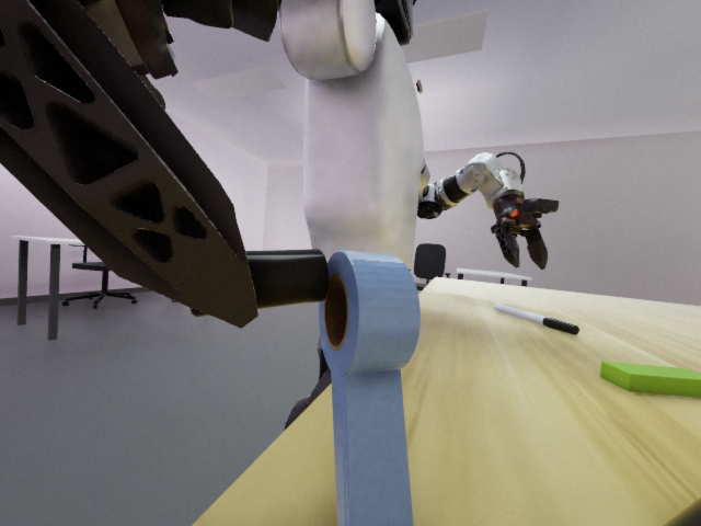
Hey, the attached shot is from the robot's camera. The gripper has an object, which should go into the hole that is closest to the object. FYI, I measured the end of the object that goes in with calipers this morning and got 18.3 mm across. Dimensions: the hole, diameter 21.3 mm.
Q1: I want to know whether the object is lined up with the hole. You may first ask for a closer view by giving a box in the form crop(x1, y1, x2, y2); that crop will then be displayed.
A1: crop(170, 180, 390, 400)
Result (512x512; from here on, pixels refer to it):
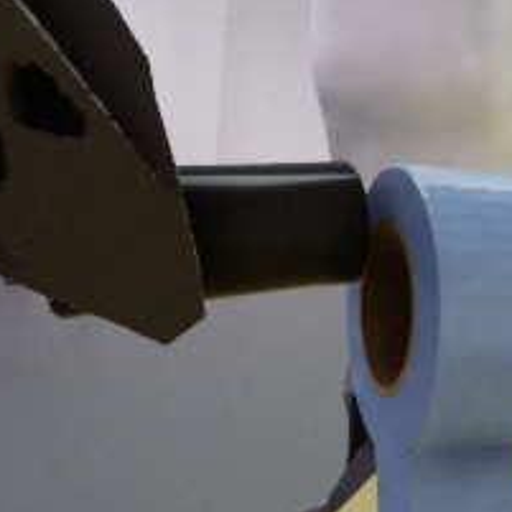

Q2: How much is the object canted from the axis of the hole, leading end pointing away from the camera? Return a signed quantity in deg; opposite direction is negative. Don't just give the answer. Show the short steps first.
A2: If it were straight, the object would be seen about 75° from end-on
It's seen about 73° from end-on
Its tail end leans 75 - 73 = 2° toward the camera, so its leading end points away from the camera
=> +2

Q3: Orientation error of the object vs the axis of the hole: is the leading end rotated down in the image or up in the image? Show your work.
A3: Leading end at (351, 221)
20 mm back along its center line: (210, 232)
If it were straight, that would be at (210, 214)
The difference has a component of 17.5 px down in the image
At about 7.33 px/mm, that's 17.5 / 7.33 = 2.4 mm
Its tail end leans asin(2.4 / 20) = 7° that way, so its leading end points up in the image
=> Up

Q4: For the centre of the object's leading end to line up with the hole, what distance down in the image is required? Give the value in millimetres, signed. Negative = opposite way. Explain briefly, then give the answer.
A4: Leading end at (351, 221), hole at (383, 305)
Gap along the axis ≈ 2.5 mm
Pushed straight in, it lands at (367, 222)
Its miss has a component of 82.1 px up in the image
Scale that way ≈ 7.01 px/mm
Offset = 82.1 / 7.01 = 11.7 mm
=> +11.7

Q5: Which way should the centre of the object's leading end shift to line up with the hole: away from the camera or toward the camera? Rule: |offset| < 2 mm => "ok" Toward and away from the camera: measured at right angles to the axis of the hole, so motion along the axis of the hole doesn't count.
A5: Toward

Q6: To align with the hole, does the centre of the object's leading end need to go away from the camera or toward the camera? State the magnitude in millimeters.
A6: Toward, 8.5 mm

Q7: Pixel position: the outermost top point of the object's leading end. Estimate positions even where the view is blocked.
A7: (346, 161)

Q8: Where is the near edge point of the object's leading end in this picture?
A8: (371, 217)

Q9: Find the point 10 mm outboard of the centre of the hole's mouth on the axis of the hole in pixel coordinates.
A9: (310, 305)

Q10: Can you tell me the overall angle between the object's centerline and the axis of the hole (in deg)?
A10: 7 degrees
